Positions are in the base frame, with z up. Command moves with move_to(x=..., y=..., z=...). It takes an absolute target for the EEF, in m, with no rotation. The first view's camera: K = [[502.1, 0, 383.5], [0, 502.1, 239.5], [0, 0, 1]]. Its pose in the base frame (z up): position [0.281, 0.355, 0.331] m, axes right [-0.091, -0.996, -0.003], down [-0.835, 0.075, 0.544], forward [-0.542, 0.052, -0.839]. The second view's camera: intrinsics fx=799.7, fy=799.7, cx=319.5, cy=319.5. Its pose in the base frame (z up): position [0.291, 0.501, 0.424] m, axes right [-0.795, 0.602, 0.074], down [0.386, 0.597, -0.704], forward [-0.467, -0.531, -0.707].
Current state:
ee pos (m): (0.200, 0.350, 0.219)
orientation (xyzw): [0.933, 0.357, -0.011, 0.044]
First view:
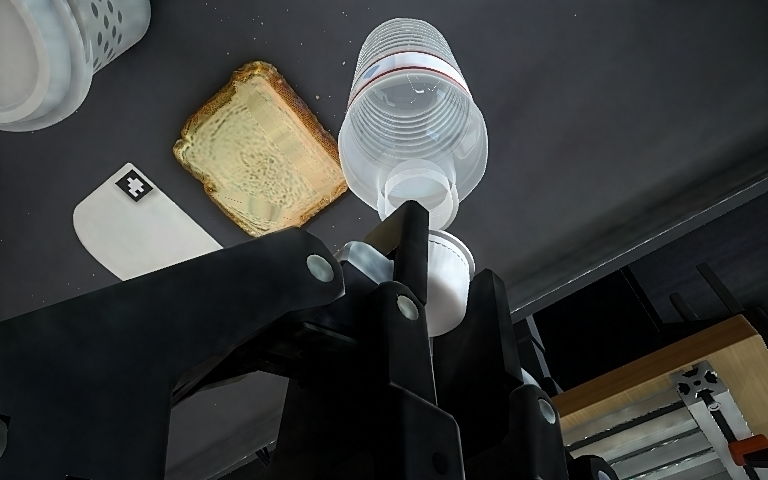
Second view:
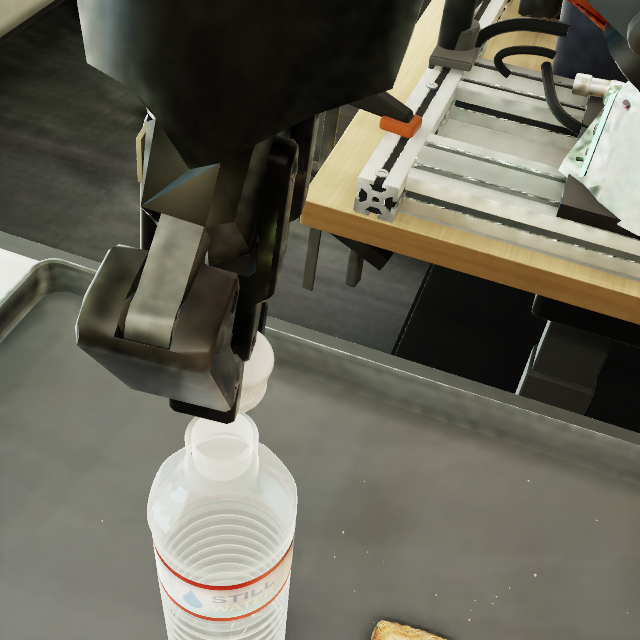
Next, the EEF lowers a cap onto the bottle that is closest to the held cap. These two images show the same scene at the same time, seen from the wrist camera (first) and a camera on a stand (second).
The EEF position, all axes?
(0.200, 0.350, 0.219)
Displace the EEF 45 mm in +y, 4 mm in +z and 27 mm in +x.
move_to(x=0.227, y=0.395, z=0.223)
